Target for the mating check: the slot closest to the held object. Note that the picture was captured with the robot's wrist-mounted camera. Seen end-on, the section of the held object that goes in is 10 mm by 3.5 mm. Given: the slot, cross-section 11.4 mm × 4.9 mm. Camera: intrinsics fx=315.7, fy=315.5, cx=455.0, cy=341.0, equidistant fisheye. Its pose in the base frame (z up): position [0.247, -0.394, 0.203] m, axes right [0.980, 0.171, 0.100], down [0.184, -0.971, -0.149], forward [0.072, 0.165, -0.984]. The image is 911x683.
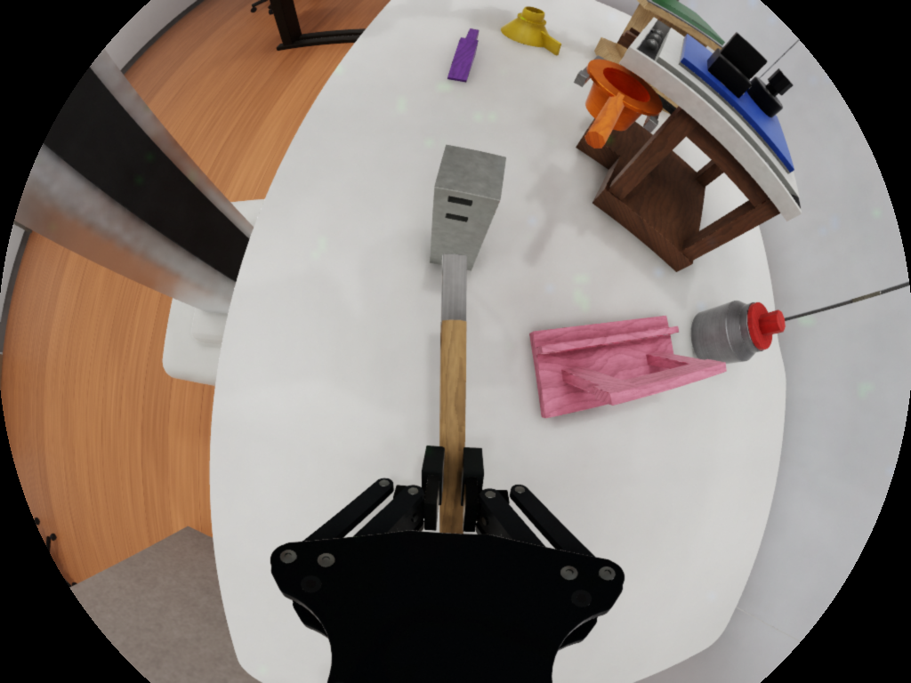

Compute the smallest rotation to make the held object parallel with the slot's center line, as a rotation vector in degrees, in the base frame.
[-6, 0, -10]

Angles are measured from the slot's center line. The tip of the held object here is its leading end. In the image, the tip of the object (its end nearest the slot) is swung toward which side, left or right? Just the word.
left

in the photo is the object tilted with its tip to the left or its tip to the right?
left

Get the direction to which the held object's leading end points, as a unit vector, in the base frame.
[-0.17, 0.98, 0.10]

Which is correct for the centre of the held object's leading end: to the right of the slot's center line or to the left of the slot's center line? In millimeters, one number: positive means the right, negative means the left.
+2.3

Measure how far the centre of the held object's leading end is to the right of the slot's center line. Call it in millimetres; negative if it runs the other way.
+2.3

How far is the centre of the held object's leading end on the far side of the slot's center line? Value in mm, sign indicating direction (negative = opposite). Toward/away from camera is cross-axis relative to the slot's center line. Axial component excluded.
-0.8

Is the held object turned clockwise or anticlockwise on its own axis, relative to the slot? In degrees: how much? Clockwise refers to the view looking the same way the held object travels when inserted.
clockwise, 5 degrees

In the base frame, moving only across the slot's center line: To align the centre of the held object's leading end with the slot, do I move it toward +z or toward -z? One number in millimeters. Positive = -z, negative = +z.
+0.8

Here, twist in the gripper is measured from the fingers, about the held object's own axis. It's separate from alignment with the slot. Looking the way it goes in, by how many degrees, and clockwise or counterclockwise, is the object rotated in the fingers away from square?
It's rotated 10° clockwise away from square.

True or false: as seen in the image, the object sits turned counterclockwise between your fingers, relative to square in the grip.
False

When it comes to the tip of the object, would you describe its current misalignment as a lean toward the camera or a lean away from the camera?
Toward

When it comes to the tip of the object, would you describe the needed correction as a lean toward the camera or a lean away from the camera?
Away

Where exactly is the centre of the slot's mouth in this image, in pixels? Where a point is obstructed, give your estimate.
(459, 201)

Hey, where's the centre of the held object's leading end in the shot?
(454, 255)

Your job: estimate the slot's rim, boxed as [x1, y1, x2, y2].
[447, 195, 473, 206]

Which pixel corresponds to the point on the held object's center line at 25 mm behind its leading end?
(453, 313)

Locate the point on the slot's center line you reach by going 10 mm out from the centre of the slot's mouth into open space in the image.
(456, 218)

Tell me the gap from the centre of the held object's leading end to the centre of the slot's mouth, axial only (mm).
28.5 mm

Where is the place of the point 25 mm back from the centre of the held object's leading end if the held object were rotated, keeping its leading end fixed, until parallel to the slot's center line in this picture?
(443, 311)

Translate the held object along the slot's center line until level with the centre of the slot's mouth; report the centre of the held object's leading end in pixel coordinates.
(465, 201)
